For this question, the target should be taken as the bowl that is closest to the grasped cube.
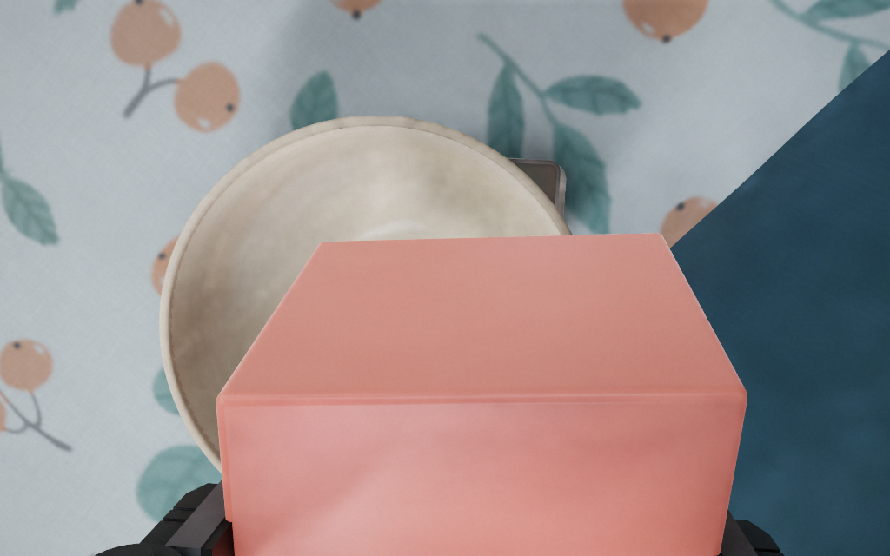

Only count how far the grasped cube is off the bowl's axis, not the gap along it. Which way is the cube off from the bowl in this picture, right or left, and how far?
Right, 26 mm
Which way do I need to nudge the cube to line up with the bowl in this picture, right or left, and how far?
Left, 26 mm
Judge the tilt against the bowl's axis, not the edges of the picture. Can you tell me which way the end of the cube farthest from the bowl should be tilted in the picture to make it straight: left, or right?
Right
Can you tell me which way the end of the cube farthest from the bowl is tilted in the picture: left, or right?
Left
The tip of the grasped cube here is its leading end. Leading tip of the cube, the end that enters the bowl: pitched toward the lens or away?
Toward the lens
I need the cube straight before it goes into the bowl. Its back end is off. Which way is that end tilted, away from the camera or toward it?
Away from the camera.
